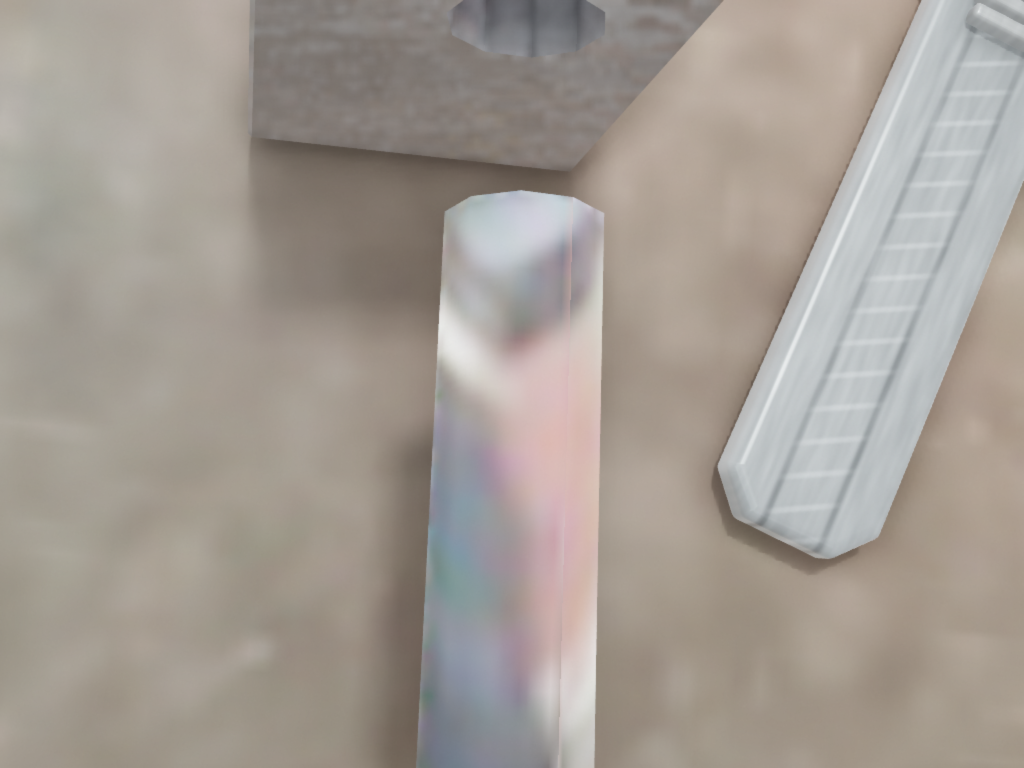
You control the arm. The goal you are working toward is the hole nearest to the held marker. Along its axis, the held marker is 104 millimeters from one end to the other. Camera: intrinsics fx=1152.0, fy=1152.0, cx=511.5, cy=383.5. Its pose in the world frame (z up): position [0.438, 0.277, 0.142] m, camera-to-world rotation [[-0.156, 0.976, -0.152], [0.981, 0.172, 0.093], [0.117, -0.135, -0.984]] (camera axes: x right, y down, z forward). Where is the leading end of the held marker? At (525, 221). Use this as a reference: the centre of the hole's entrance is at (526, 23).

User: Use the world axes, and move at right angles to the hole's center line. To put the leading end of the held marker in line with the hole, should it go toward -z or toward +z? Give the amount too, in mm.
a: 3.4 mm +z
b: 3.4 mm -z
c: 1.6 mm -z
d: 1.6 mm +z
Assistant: b

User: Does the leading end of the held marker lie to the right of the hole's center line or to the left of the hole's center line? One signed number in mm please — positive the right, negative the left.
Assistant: 0.5

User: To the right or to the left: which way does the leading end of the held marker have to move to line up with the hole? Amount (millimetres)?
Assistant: left, 0.5 mm

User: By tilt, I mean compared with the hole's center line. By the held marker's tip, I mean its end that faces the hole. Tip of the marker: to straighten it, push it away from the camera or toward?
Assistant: Toward

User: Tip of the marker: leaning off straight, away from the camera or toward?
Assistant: Away

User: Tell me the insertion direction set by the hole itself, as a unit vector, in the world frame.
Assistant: [-0.99, -0.12, 0.00]

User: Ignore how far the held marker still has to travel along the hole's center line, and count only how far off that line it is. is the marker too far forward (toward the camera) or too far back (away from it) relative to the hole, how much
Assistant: too far forward, 3.3 mm

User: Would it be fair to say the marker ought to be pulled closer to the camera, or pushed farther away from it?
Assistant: pushed

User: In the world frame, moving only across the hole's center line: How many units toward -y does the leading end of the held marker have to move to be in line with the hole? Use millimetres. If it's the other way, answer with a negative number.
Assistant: 0.1

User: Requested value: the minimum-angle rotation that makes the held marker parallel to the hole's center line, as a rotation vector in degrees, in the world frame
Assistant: [-1, 5, 1]

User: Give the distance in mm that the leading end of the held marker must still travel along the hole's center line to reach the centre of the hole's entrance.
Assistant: 19.9 mm

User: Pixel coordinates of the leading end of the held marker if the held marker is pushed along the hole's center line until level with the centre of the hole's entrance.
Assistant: (532, 7)
